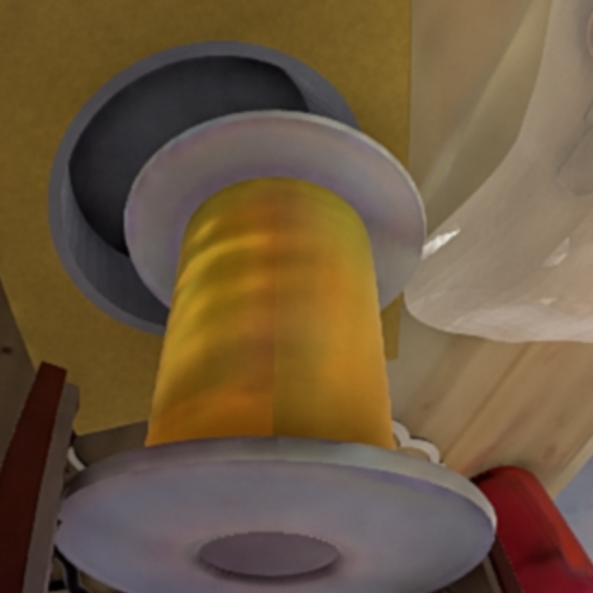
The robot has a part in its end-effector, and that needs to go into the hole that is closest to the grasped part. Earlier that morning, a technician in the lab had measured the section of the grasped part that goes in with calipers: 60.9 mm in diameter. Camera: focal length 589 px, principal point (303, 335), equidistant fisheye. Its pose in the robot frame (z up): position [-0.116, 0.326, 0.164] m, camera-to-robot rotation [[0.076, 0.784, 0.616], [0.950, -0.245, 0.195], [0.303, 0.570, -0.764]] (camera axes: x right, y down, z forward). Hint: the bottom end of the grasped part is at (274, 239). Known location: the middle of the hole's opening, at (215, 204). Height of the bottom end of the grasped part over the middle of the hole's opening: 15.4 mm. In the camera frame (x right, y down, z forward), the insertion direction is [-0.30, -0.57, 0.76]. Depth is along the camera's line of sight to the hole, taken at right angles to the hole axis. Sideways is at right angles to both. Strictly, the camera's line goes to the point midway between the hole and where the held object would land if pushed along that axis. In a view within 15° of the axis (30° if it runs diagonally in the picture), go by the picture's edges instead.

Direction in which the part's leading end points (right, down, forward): [-0.01, -0.76, 0.65]
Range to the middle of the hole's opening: 13.0 cm
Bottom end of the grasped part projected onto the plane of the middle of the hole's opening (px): (256, 209)
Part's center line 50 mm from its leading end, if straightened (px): (371, 402)
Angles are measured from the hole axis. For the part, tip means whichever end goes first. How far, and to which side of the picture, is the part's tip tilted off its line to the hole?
21° to the right
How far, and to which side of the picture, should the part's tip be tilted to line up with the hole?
21° to the left
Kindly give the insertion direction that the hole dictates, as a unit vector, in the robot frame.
[0.00, 0.00, -1.00]
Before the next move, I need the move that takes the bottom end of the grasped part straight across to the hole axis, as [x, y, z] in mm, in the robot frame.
[-3.3, -9.0, 0.0]
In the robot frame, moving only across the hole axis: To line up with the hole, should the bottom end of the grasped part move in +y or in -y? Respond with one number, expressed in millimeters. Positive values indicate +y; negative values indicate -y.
-9
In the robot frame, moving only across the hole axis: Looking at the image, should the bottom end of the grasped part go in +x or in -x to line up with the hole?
-x
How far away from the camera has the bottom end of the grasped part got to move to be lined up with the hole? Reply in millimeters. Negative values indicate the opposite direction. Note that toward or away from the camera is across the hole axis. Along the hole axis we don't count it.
-6
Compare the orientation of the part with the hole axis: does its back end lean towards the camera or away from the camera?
Away
